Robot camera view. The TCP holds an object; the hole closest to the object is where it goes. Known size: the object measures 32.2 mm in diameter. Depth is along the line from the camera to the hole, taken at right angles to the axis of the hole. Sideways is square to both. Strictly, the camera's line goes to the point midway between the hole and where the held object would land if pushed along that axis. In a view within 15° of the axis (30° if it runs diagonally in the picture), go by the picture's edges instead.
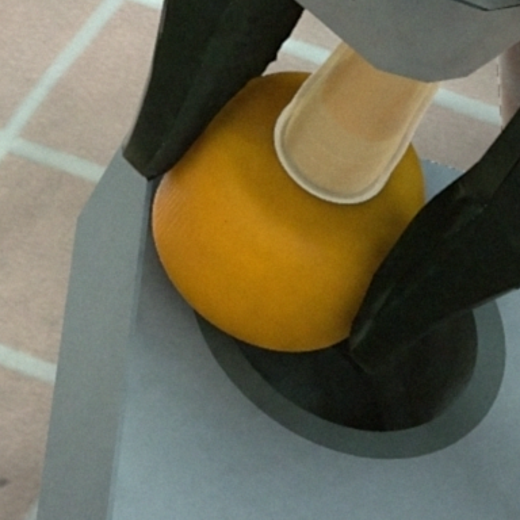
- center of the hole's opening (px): (349, 309)
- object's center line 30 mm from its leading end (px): (359, 118)
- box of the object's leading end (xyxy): [151, 143, 378, 353]
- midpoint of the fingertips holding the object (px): (278, 229)
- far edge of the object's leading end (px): (319, 172)
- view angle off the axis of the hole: 40.9°
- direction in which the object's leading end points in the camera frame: [-0.35, 0.55, 0.76]
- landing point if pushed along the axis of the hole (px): (262, 250)

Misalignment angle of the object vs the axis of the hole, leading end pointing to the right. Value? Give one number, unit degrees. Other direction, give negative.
-1.4
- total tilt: 1.5°
